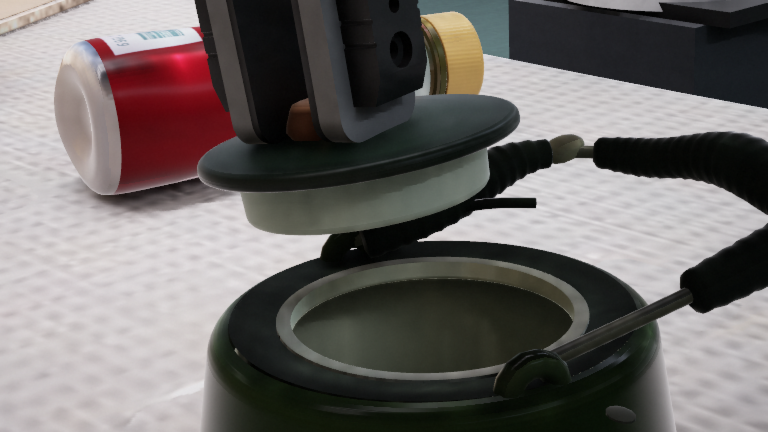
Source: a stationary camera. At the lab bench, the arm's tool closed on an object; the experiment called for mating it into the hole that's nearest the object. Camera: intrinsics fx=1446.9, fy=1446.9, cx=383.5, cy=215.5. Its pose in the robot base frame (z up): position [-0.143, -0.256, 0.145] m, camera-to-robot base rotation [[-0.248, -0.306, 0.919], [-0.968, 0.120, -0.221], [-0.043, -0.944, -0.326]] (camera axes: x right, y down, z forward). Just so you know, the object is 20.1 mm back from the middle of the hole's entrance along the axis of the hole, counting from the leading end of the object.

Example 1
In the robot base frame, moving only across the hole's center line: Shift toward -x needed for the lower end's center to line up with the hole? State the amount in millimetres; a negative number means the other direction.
11.0

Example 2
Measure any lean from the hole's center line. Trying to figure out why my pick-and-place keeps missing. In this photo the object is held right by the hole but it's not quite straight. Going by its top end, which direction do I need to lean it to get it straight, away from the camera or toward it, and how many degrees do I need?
Toward the camera, 4°

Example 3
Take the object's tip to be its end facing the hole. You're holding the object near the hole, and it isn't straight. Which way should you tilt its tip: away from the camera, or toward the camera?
away

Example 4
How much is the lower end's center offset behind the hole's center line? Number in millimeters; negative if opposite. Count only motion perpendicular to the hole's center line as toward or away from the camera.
8.5

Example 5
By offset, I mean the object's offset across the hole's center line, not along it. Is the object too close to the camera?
No.

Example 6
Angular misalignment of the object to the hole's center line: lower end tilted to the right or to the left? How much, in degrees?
right, 7 degrees

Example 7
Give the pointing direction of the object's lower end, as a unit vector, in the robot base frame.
[-0.11, -0.10, -0.99]

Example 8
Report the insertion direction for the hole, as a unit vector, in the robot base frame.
[0.00, 0.00, -1.00]

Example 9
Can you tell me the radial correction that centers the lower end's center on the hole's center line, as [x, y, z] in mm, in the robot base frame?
[-11.0, -8.8, 0.0]

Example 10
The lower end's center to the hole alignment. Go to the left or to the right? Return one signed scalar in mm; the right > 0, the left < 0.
11.2

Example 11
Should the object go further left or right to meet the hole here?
right
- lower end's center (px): (368, 199)
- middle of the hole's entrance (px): (432, 310)
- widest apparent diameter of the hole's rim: 284 px
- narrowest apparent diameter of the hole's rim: 111 px
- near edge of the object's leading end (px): (366, 231)
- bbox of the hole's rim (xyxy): [290, 261, 574, 371]
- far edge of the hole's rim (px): (427, 260)
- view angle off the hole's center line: 67 degrees
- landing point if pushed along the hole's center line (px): (373, 296)
